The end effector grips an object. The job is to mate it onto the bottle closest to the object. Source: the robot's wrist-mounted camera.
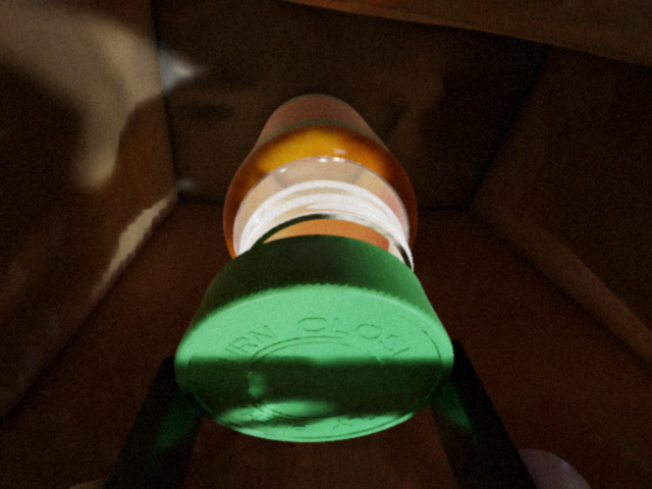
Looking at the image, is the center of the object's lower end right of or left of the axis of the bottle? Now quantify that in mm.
4 mm left

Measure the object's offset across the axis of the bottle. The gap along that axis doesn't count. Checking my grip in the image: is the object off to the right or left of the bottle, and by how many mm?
Left, 4 mm

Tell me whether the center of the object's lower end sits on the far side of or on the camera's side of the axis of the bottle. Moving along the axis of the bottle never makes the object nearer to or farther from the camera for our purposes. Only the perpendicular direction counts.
Far side

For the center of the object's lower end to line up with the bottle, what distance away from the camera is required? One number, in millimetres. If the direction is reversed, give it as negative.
-3

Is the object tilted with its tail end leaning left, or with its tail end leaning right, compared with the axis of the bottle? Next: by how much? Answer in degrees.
1° left

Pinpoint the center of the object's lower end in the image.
(316, 326)

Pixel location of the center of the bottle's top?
(326, 292)

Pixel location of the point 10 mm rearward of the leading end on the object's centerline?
(316, 354)

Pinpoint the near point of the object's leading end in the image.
(309, 234)

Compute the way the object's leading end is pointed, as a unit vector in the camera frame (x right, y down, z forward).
[-0.04, -0.57, 0.82]

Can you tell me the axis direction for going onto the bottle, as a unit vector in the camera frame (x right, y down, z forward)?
[-0.05, -0.56, 0.82]

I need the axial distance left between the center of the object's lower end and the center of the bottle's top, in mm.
12

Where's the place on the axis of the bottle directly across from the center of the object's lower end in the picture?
(328, 319)

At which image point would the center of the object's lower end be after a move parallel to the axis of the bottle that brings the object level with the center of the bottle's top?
(315, 298)

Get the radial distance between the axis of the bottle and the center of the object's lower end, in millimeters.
5
